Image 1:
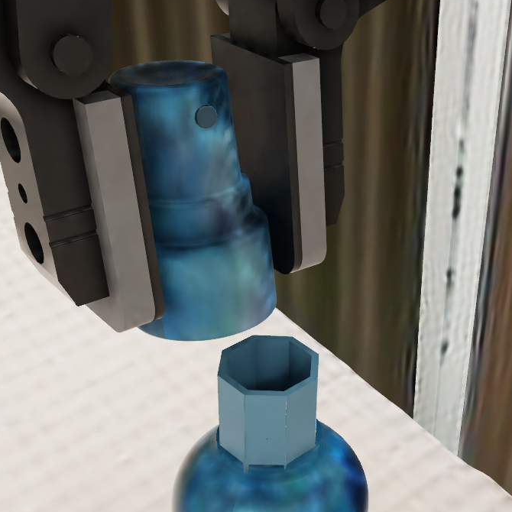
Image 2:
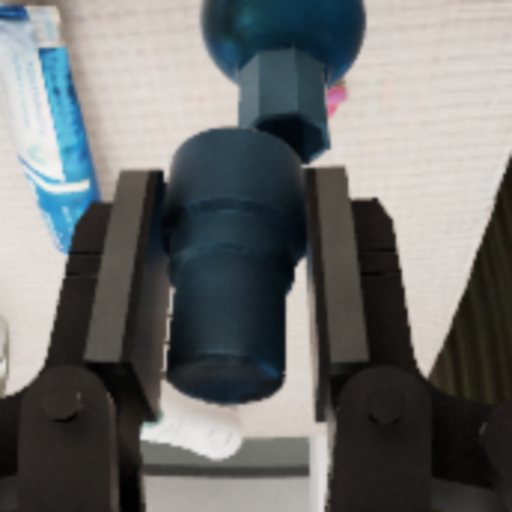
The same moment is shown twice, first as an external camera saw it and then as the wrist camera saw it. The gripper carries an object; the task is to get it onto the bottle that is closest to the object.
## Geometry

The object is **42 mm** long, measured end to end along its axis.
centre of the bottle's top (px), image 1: [268, 363]
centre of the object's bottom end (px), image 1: [204, 309]
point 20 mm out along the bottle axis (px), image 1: [267, 271]
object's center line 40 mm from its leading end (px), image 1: [176, 82]
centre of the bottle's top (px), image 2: [285, 141]
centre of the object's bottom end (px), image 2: [237, 172]
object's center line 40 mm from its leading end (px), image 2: [232, 374]
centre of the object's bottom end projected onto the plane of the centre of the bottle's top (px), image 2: [239, 122]
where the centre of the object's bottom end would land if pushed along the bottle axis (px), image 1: [207, 362]
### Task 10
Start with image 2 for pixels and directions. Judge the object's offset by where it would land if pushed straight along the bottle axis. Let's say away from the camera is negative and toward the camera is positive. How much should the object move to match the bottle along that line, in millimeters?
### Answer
-6.1 mm
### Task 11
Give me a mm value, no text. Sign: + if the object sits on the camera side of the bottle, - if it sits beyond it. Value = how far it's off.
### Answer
6.1
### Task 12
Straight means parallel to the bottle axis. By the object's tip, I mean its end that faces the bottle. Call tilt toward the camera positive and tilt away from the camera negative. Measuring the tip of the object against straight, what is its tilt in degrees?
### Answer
-7°
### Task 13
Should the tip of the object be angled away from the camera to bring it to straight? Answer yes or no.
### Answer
no
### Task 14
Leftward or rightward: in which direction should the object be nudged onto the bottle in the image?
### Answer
Rightward
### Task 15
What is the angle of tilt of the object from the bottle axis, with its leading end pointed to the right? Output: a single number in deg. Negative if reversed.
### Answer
0
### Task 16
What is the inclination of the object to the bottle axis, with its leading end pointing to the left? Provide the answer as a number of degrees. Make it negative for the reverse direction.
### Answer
0
